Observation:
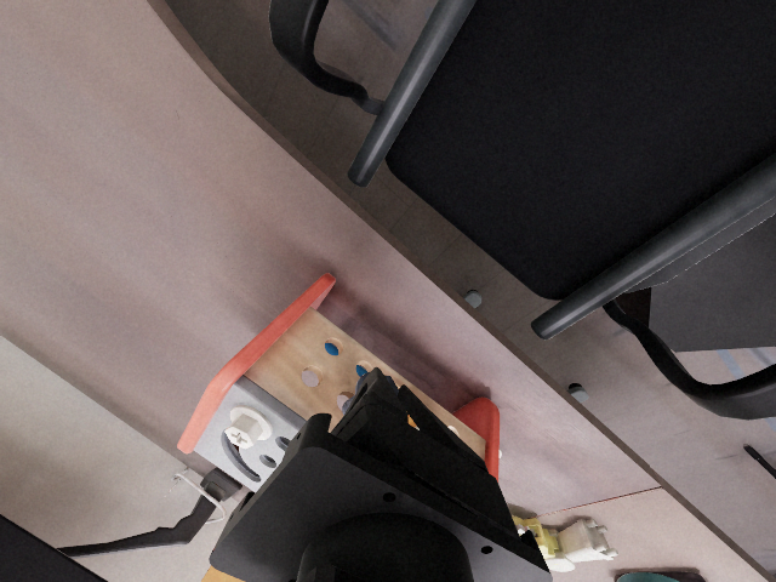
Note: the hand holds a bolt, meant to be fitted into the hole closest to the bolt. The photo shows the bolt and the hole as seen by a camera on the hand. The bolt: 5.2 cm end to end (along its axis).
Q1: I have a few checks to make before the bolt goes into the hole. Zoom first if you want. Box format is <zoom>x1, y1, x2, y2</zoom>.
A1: <zoom>280, 330, 410, 460</zoom>
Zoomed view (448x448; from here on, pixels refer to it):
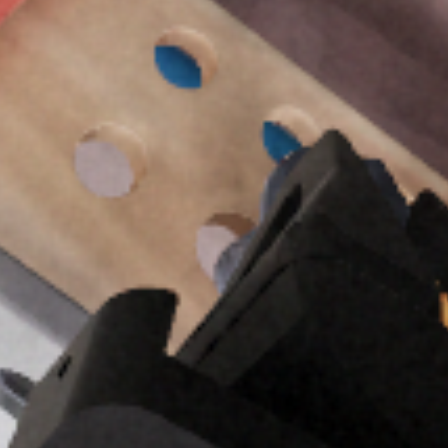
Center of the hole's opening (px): [231, 248]
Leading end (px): [240, 278]
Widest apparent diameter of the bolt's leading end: 67 px
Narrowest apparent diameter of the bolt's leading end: 56 px
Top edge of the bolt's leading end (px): [243, 246]
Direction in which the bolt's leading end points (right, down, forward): [-0.54, 0.55, 0.63]
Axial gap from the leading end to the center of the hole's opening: 0.6 mm
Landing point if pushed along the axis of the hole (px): [239, 279]
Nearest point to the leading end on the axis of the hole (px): [232, 247]
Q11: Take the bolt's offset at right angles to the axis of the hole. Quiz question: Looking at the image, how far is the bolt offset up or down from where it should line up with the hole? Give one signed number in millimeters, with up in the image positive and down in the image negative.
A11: -6.3 mm
